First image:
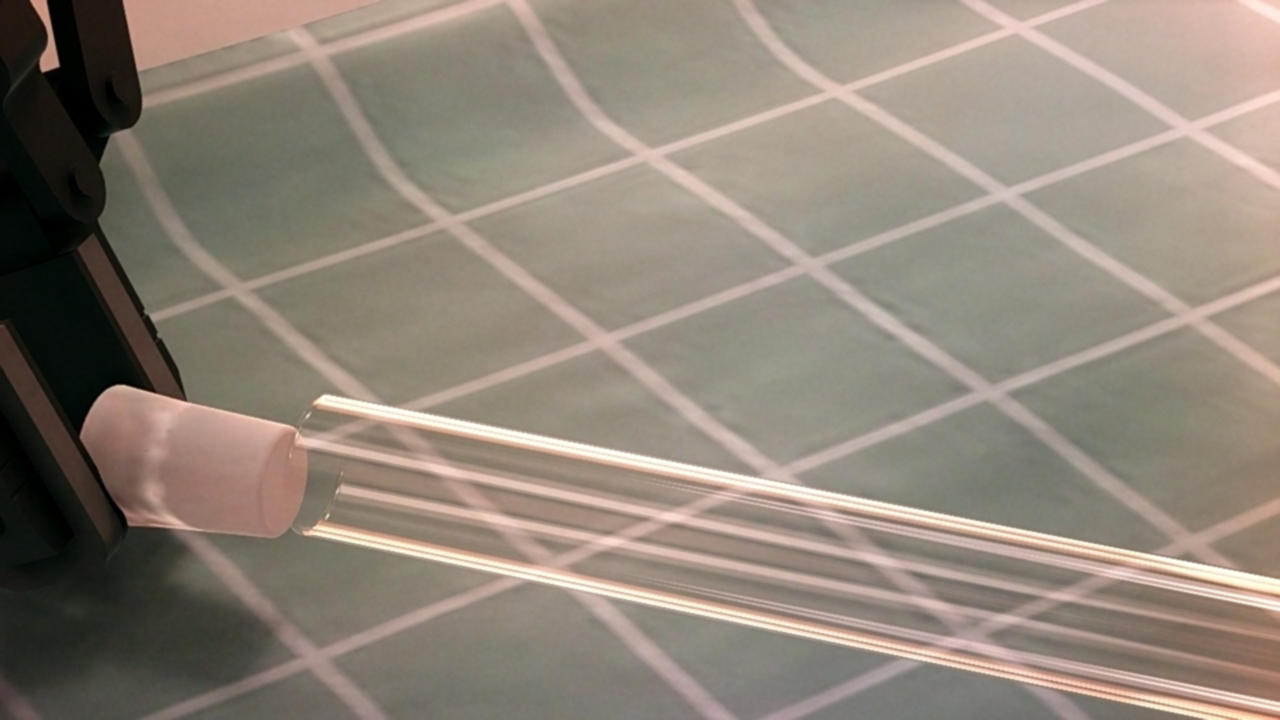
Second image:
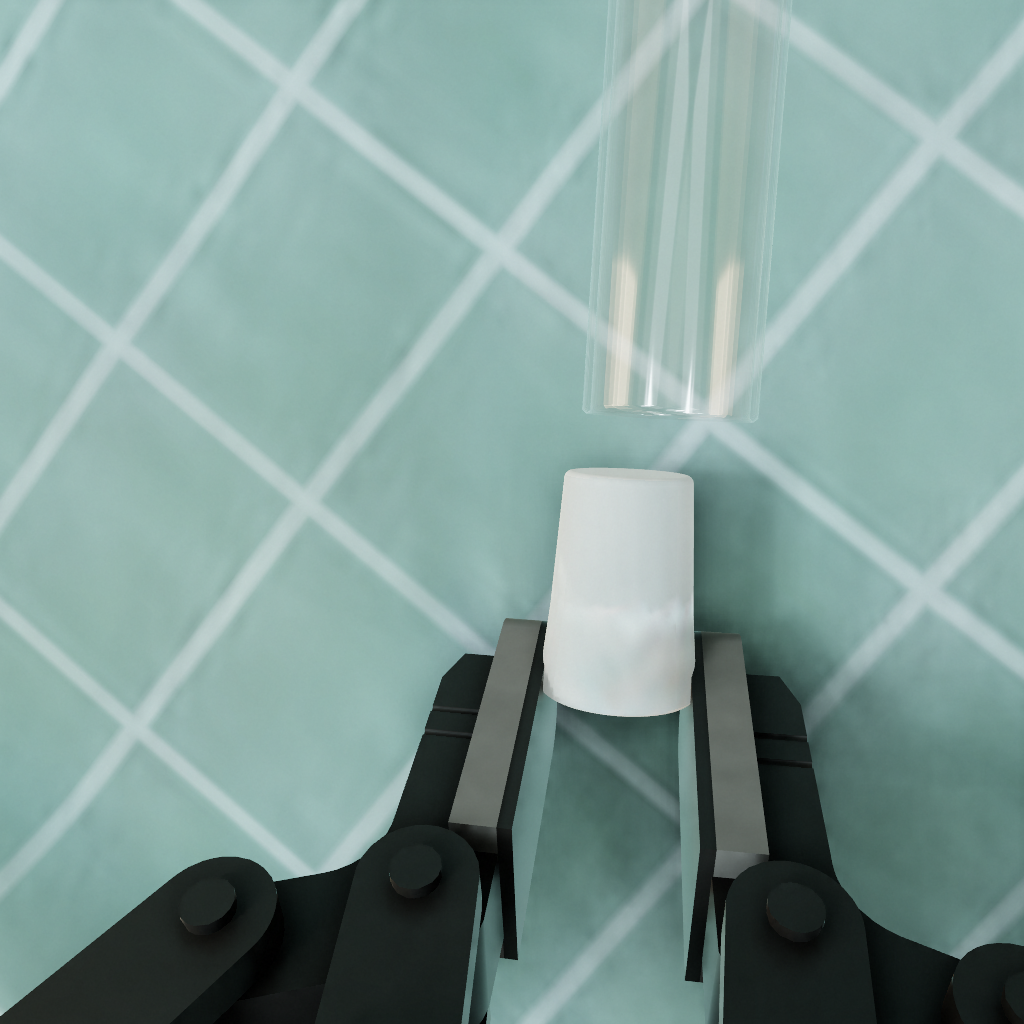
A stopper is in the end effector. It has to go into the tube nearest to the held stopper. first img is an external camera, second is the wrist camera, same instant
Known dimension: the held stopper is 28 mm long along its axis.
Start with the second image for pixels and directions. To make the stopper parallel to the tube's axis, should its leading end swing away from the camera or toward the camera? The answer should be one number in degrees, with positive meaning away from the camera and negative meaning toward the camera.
2
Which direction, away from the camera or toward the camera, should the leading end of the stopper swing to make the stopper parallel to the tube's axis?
away
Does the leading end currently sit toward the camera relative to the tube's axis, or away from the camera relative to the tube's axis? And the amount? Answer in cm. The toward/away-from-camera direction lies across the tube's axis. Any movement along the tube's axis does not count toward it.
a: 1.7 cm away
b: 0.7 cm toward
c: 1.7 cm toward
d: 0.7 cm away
d
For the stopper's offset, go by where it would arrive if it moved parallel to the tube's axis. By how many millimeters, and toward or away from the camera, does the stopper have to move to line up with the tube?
7 mm toward the camera.
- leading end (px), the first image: [284, 482]
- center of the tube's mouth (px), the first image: [313, 463]
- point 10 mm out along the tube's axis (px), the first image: [248, 450]
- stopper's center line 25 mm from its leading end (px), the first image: [125, 456]
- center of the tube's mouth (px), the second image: [668, 416]
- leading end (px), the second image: [628, 472]
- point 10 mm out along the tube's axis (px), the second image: [662, 503]
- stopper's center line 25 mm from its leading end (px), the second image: [617, 668]
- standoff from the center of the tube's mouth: 0.7 cm
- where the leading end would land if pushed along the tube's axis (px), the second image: [632, 416]
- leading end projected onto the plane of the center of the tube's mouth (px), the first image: [330, 491]
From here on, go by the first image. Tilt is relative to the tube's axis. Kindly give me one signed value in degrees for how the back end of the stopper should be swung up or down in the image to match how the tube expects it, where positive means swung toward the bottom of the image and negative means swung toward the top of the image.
-2°
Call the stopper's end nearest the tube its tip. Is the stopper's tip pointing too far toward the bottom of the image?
No
